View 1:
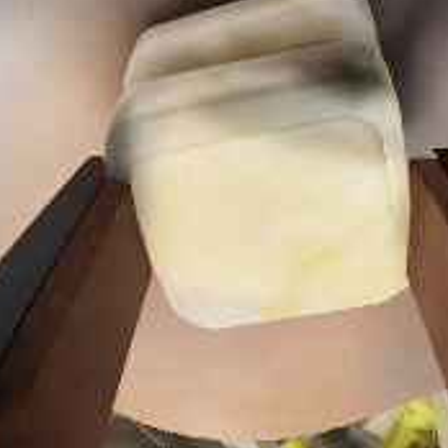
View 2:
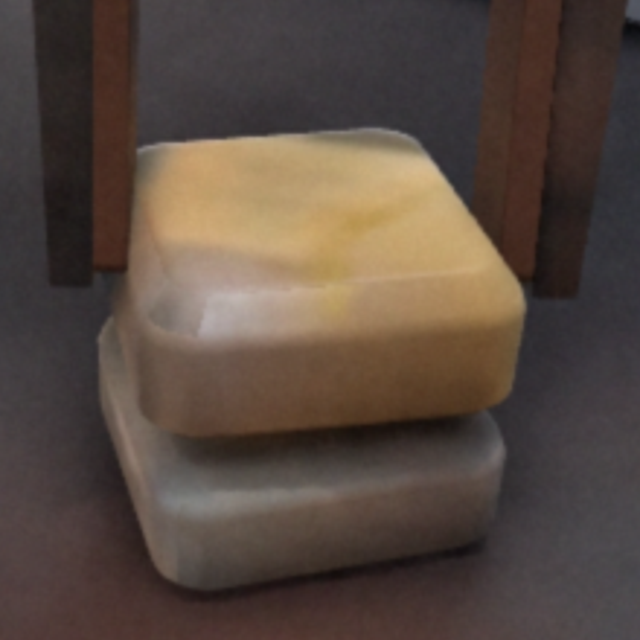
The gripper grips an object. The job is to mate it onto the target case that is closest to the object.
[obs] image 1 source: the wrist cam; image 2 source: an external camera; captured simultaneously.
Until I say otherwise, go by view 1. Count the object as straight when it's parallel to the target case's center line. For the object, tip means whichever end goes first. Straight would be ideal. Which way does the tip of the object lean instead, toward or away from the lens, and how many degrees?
Away from the lens, 3°
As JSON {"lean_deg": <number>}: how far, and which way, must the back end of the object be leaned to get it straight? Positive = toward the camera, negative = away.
{"lean_deg": -3}
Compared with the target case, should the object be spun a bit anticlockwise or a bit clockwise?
anticlockwise
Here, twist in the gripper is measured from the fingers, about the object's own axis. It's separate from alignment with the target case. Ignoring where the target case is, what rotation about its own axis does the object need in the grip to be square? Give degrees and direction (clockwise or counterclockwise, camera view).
12° clockwise
